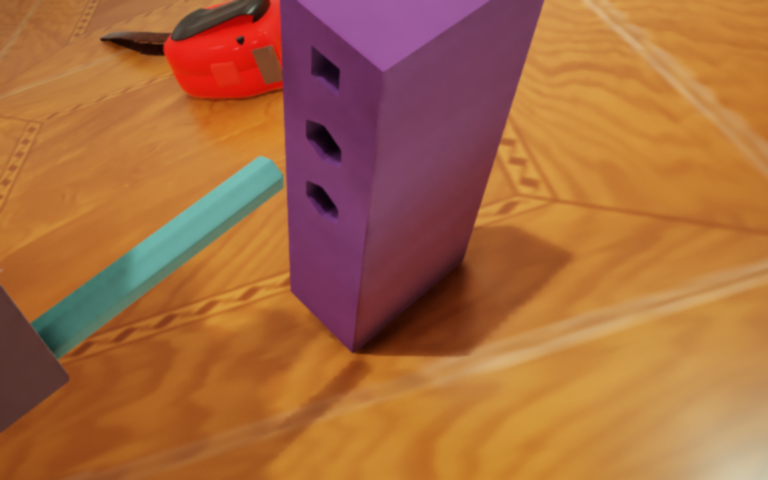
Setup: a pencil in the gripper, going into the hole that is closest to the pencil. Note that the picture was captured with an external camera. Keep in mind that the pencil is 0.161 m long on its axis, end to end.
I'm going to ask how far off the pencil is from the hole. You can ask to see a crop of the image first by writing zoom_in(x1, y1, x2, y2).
zoom_in(170, 50, 410, 290)
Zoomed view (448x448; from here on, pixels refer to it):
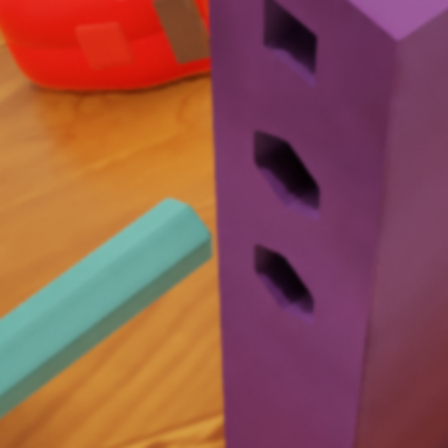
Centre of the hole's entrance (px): (286, 175)
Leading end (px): (192, 225)
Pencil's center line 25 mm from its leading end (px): (25, 350)
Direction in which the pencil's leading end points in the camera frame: [0.70, -0.59, 0.40]
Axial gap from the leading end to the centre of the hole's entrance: 0.0147 m
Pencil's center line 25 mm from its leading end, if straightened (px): (21, 343)
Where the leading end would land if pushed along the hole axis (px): (284, 162)
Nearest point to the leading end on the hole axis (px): (195, 238)
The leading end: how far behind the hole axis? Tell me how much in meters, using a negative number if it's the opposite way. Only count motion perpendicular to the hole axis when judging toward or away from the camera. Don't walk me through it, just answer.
-0.0018
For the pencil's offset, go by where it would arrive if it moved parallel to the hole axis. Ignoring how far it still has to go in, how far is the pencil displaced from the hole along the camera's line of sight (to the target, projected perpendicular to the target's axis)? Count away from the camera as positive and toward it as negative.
-1.8 mm
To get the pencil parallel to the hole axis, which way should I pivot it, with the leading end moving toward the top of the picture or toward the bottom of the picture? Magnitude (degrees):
Down, 2 degrees
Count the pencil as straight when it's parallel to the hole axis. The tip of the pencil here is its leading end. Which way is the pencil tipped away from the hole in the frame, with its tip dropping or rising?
rising
